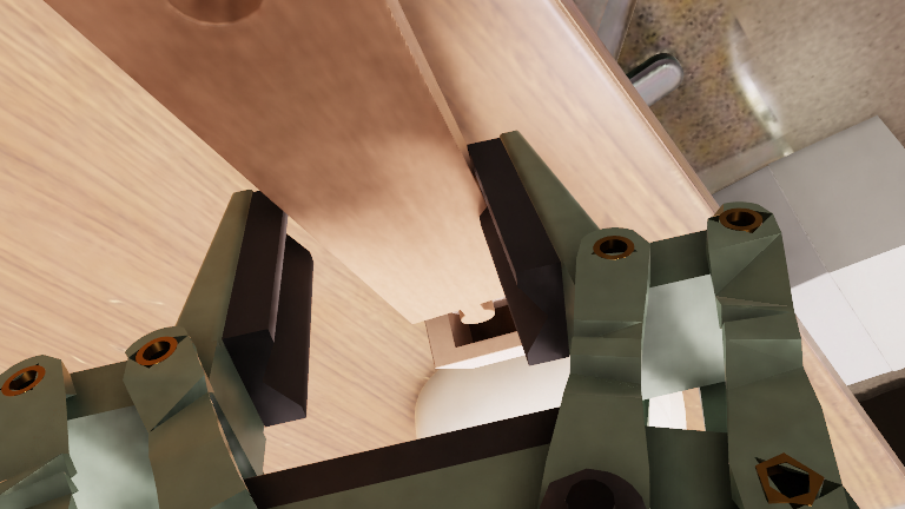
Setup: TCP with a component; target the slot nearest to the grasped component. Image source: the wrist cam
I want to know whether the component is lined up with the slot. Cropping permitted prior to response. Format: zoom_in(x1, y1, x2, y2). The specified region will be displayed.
zoom_in(180, 10, 630, 460)
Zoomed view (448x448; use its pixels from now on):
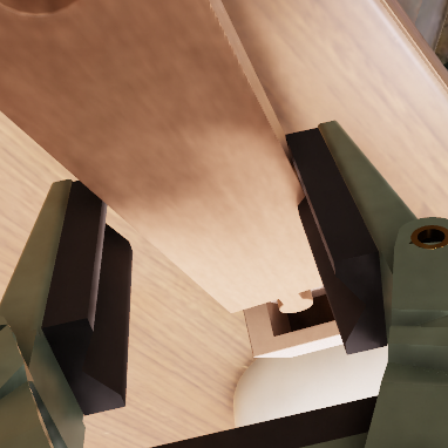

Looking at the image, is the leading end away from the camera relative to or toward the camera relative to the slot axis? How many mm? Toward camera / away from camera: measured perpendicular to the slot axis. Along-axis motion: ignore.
9 mm away

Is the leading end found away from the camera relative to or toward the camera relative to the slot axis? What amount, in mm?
9 mm away

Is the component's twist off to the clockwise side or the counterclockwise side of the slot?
counterclockwise

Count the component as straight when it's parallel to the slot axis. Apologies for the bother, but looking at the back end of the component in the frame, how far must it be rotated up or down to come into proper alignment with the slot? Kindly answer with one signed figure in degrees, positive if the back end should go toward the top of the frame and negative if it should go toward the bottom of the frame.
-12.9°

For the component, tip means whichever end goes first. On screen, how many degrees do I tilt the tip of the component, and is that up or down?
12.9°, up

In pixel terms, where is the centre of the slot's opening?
[324, 303]

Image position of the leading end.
[296, 296]

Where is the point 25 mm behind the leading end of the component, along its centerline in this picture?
[278, 272]

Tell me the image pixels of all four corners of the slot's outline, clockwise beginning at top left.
[265, 300], [377, 268], [387, 306], [273, 336]

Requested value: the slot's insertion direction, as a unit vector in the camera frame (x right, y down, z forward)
[0.32, 0.16, 0.93]

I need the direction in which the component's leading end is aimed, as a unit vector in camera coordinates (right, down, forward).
[0.26, 0.37, 0.89]

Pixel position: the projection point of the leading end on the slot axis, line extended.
[321, 302]

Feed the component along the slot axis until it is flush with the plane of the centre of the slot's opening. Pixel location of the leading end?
[300, 297]
